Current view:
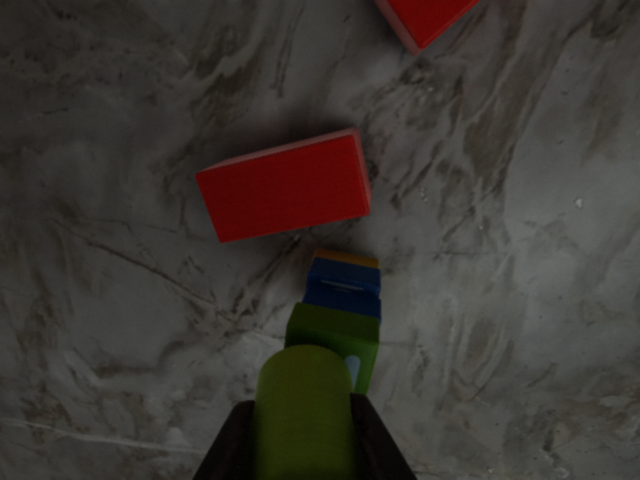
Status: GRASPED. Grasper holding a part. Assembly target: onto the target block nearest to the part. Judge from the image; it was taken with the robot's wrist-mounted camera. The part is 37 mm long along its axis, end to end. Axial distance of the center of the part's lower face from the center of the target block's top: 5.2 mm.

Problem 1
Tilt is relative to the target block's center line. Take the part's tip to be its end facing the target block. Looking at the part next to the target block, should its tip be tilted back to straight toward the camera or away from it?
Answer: Its tip should be tilted back toward the camera.
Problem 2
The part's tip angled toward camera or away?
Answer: away
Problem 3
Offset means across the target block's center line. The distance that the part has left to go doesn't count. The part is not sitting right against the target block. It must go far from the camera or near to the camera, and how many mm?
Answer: Near to the camera, by 1.0 mm.
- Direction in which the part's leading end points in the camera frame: [-0.05, -0.37, 0.93]
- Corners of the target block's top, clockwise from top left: (285, 324), (379, 343), (363, 413), (278, 395)
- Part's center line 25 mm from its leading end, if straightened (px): (284, 457)
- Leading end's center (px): (304, 380)
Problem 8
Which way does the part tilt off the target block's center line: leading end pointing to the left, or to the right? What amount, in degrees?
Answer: Left, 11°
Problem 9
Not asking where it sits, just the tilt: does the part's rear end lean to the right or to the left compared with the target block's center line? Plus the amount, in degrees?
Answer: Right, 11°
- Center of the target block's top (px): (326, 370)
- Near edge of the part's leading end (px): (312, 342)
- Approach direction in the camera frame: [0.15, -0.38, 0.91]
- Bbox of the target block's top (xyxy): [278, 324, 379, 413]
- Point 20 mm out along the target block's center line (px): (315, 424)
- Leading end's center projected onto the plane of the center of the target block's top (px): (307, 368)
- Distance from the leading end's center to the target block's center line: 5.9 mm
